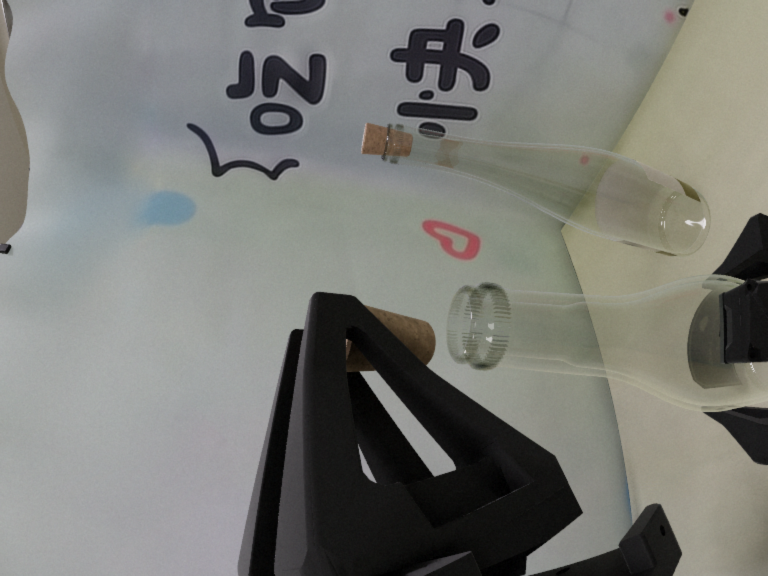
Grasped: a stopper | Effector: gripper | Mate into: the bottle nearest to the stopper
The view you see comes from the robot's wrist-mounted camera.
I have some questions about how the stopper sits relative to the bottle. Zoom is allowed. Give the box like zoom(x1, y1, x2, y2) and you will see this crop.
zoom(340, 270, 510, 440)
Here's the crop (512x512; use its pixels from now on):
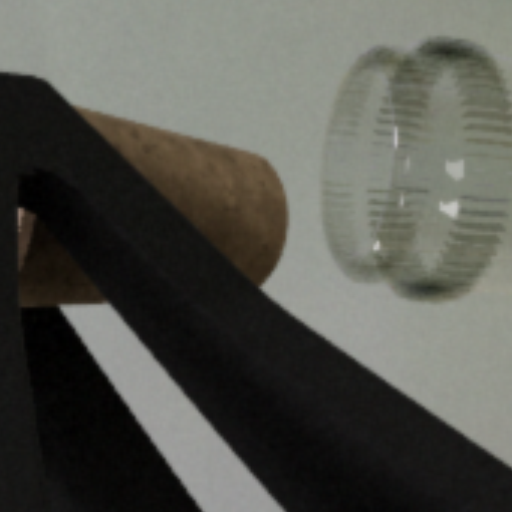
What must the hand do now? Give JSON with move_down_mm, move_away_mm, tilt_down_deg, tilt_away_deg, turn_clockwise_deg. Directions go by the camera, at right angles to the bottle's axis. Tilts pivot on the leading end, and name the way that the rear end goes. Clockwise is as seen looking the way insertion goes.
{"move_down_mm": -8.4, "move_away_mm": -1.6, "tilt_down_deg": 1, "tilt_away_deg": 21, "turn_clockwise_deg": 0}
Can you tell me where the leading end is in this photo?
(247, 224)
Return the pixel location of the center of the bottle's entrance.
(354, 162)
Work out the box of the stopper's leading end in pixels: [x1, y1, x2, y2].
[207, 152, 292, 296]
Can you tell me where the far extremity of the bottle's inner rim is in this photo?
(325, 162)
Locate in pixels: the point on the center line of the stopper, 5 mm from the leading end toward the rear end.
(212, 221)
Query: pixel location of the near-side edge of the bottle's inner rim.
(388, 162)
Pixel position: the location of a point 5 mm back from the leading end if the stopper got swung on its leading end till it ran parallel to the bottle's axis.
(206, 220)
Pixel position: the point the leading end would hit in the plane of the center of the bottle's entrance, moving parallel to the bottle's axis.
(343, 232)
